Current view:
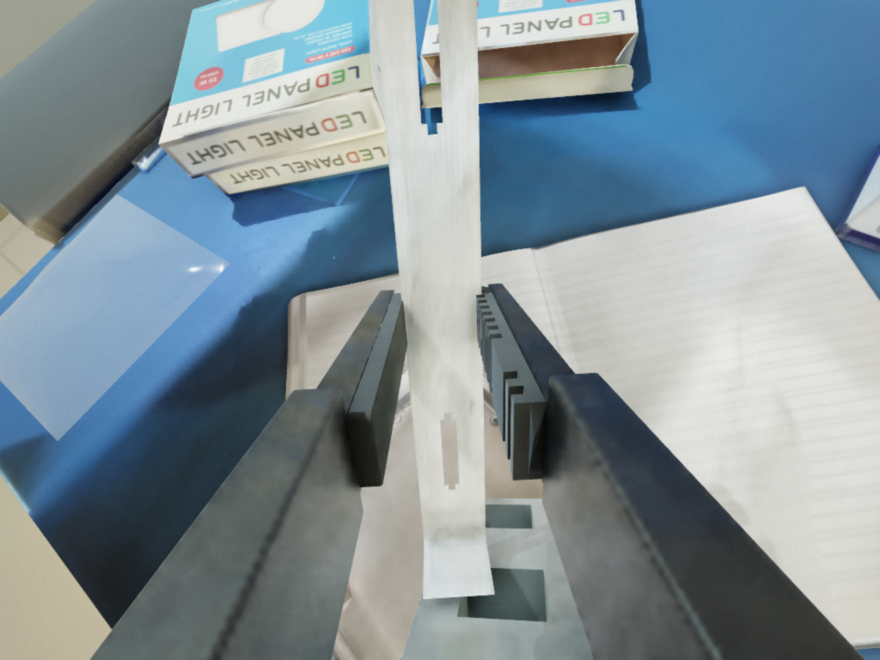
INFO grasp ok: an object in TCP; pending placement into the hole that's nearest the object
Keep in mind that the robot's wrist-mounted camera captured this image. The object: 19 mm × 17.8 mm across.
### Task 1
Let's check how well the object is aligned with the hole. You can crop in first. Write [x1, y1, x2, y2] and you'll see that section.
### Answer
[290, 320, 630, 660]
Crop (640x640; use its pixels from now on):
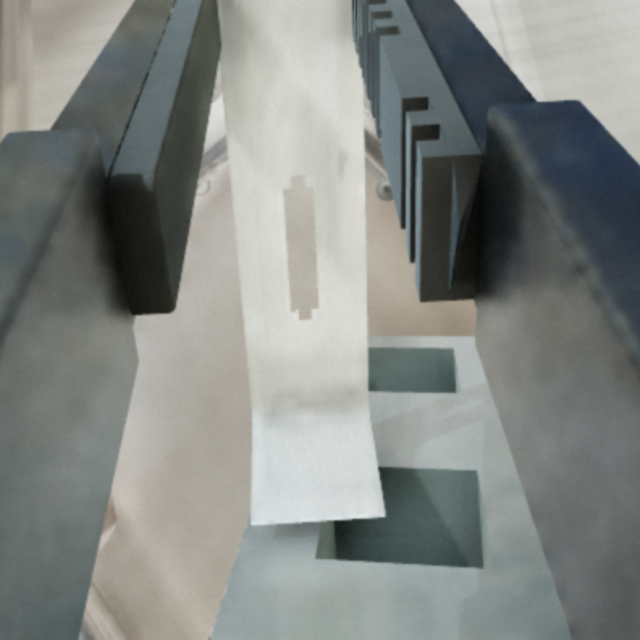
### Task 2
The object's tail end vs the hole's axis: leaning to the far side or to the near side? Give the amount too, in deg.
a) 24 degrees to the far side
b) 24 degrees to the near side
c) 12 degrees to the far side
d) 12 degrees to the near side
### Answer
b
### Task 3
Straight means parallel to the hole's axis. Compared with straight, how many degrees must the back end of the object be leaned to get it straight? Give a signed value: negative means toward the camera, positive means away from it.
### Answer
+24°
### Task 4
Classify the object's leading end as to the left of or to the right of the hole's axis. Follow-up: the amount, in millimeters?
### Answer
Left, 13.1 mm
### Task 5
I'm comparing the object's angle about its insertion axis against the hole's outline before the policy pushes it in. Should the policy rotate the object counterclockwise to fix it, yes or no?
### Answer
No.
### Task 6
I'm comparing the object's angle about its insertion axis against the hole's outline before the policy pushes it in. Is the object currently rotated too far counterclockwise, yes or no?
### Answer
Yes.
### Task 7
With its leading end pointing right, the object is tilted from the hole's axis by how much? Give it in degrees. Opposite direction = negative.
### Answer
-1
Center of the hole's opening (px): (403, 510)
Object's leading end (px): (314, 462)
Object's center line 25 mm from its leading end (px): (307, 334)
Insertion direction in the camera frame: [0.05, 1.00, -0.07]
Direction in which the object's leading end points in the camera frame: [0.05, 0.94, 0.35]
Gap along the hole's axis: 7.5 mm
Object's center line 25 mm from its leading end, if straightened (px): (305, 295)
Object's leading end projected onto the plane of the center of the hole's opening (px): (316, 513)
